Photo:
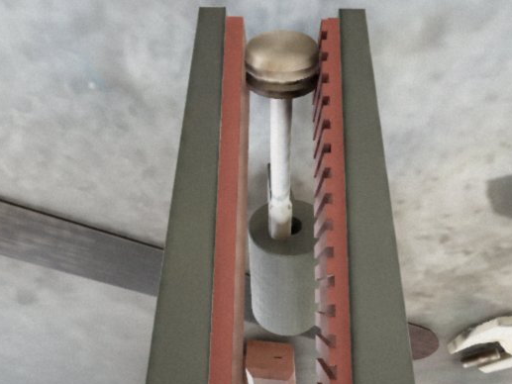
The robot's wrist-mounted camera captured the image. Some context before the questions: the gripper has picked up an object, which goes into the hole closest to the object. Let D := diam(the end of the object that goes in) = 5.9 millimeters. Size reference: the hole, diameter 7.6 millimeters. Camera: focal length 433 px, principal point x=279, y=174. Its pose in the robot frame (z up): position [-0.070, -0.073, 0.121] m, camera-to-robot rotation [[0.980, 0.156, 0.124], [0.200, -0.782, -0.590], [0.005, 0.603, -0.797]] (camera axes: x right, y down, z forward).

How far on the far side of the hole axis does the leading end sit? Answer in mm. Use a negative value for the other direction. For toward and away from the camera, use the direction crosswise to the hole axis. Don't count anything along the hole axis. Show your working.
Leading end at x=280, y=231, hole at x=289, y=225
Gap along the axis ≈ 1.6 mm
Pushed straight in, it lands at x=280, y=236
Its miss has a component of 10.9 px closer to the camera
Scale that way ≈ 2.52 px/mm
Offset = 10.9 / 2.52 = 4.3 mm
=> -4.3
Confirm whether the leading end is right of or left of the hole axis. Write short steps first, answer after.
Leading end at x=280, y=231, hole at x=289, y=225
Gap along the axis ≈ 1.6 mm
Pushed straight in, it lands at x=280, y=236
Its miss has a component of 8.9 px left
Scale that way ≈ 3.57 px/mm
Offset = 8.9 / 3.57 = 2.5 mm
=> left
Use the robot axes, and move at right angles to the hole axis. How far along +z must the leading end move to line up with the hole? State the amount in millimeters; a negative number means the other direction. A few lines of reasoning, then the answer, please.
Move right ≈ 2.5 mm, along [0.98, 0.19, 0.03]
Move farther from the camera ≈ 4.3 mm, along [0.03, 0.01, -1.00]
z: 2.5 × 0.03 + 4.3 × -1.0 = -4.2 mm
=> -4.2
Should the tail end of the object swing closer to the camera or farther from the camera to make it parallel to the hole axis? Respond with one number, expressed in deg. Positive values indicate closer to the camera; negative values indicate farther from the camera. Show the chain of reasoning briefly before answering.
If it were straight, the object would be seen about 45° from end-on
It's seen about 38° from end-on
Its tail end leans 45 - 38 = 7° closer to the camera, so its leading end points farther from the camera
=> -7
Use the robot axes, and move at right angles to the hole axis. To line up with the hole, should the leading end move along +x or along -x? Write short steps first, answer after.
Move right ≈ 2.5 mm, along [0.98, 0.19, 0.03]
Move farther from the camera ≈ 4.3 mm, along [0.03, 0.01, -1.00]
x: 2.5 × 0.98 + 4.3 × 0.03 = 2.6 mm
=> +x
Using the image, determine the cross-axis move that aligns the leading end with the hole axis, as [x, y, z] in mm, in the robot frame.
[2.6, 0.5, -4.3]
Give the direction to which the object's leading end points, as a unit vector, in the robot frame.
[0.19, -0.97, -0.13]
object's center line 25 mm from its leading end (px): x=280, y=165
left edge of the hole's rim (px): x=275, y=225
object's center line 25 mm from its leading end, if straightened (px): x=280, y=156
